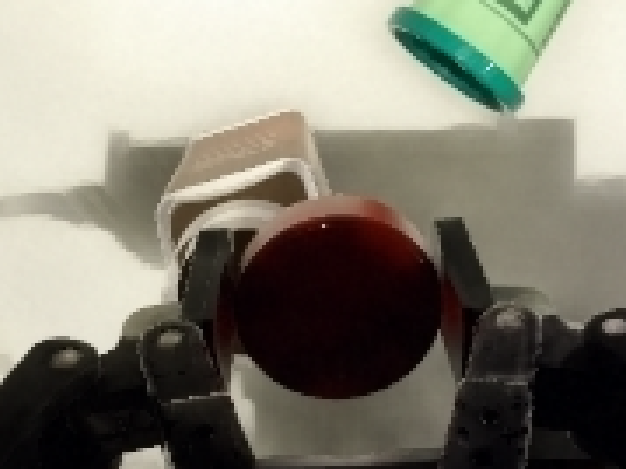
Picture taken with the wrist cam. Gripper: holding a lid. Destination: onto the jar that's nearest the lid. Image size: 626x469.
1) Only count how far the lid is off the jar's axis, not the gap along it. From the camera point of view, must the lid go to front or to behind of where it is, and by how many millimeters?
To behind, 4.1 mm
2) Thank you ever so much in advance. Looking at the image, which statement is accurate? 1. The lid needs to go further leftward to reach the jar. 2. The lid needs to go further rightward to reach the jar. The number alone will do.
1
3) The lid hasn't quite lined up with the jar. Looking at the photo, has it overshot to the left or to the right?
It has overshot to the right.
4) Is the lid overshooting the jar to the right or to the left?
right
